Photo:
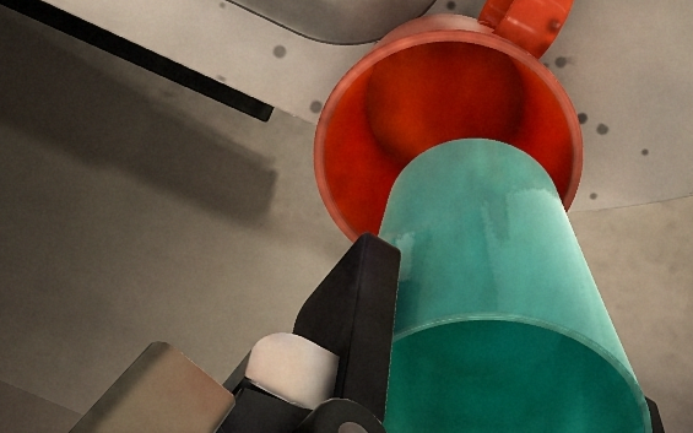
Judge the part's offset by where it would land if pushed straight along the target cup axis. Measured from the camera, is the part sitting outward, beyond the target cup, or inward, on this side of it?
Outward

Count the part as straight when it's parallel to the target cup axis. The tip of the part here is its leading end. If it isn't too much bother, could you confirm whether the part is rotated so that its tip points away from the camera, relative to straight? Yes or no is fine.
No

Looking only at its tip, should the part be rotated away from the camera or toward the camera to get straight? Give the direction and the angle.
Away from the camera, 5°

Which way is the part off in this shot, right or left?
It's off to the right.

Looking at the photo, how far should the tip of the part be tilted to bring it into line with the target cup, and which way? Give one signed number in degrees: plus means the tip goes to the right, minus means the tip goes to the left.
-2°

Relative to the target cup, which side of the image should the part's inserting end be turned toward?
Left

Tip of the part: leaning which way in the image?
Right
